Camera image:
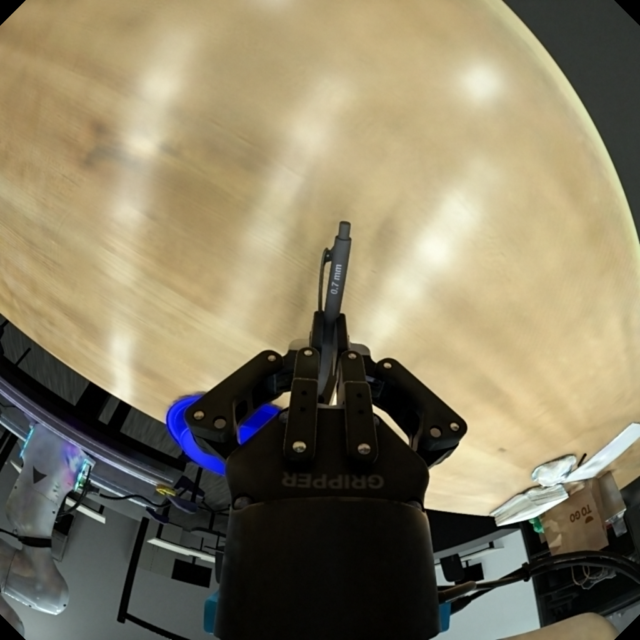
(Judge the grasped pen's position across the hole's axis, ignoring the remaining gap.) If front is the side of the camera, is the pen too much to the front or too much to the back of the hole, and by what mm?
Too much to the back, 6.7 mm.
